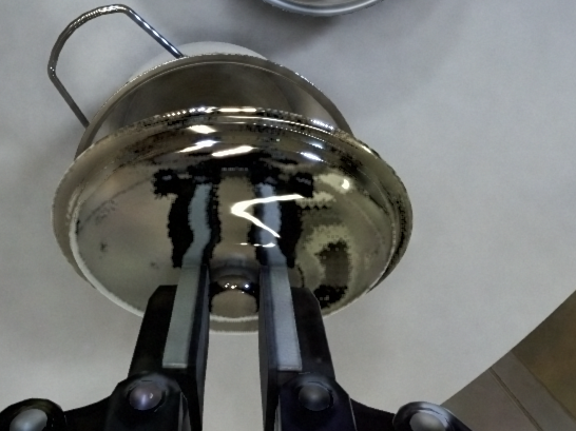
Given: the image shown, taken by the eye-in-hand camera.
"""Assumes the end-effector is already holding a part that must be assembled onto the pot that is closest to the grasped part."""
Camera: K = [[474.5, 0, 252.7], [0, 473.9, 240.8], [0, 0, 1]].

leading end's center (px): [234, 248]
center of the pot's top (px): [223, 209]
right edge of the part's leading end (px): [409, 239]
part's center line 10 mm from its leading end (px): [233, 279]
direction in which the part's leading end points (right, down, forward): [-0.01, -0.80, 0.60]
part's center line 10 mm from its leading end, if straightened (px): [237, 267]
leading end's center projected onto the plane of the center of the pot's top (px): [226, 209]

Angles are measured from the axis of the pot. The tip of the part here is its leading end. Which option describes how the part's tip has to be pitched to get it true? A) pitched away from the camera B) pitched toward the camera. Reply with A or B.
A

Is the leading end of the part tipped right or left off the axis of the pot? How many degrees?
10° right
